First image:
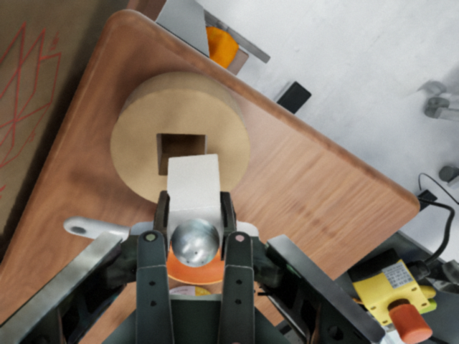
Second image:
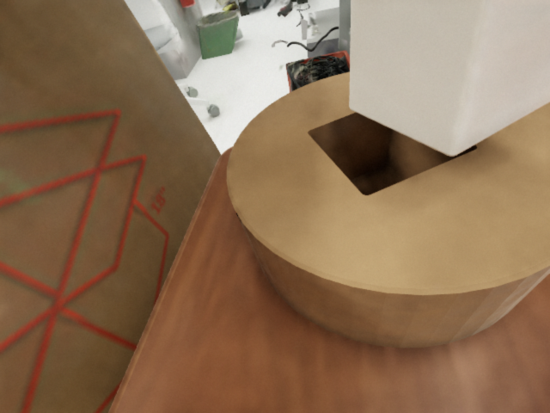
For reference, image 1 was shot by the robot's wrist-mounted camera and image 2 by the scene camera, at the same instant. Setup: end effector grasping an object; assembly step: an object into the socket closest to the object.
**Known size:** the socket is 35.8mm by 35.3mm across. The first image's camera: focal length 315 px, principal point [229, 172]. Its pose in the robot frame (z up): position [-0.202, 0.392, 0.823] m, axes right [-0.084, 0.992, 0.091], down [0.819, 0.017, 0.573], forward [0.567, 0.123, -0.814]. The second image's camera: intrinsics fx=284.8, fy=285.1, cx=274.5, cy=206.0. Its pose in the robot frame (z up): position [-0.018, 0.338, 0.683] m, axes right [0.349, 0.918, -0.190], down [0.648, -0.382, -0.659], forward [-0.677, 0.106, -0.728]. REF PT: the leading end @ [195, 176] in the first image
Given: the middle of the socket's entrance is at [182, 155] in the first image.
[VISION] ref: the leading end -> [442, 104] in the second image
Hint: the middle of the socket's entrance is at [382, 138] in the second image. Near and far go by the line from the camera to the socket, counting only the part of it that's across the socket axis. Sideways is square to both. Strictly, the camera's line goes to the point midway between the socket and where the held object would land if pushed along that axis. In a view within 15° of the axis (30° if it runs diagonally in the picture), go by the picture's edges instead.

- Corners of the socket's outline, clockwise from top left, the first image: [156, 133], [207, 134], [205, 176], [158, 175]
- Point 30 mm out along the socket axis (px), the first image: [180, 180]
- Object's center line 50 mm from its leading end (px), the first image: [195, 221]
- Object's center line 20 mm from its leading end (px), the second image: [458, 14]
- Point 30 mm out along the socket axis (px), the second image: [394, 30]
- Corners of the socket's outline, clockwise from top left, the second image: [306, 131], [395, 96], [479, 147], [364, 196]
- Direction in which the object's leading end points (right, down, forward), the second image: [0.22, 0.71, 0.67]
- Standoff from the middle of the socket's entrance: 12 mm
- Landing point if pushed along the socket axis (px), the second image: [432, 142]
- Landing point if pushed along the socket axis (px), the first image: [195, 166]
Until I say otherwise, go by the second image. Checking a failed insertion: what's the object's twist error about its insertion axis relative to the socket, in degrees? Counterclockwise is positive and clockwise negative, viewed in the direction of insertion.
7°
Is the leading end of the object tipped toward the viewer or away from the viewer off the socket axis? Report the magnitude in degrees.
Toward, 3°
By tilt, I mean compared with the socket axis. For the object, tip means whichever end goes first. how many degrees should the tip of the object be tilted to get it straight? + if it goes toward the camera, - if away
-3°
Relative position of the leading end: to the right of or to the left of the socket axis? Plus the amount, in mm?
Right, 14 mm
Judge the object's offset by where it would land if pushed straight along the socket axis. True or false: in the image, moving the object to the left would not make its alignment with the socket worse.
True
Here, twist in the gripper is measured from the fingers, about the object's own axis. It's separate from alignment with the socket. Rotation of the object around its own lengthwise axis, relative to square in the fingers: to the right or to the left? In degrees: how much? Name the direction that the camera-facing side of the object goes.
Right, 8°
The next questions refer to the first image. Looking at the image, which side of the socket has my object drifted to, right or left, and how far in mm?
Right, 10 mm
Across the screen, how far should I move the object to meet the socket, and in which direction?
10 mm to the left
